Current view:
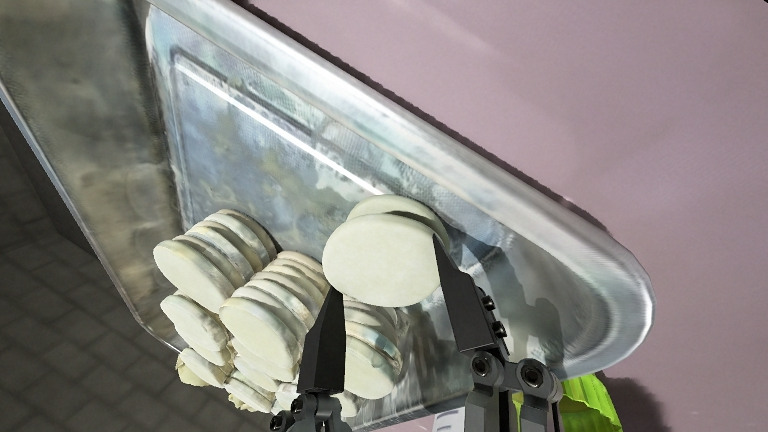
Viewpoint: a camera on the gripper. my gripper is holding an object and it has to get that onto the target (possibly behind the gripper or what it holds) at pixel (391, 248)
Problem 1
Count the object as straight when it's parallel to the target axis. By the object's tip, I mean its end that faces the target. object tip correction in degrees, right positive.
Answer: 15
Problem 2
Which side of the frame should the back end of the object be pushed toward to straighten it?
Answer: Left
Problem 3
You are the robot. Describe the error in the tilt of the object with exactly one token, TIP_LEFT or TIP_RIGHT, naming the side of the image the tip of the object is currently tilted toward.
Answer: TIP_LEFT
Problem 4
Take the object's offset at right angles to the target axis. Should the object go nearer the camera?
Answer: No
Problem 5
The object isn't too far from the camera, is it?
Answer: No, it isn't.
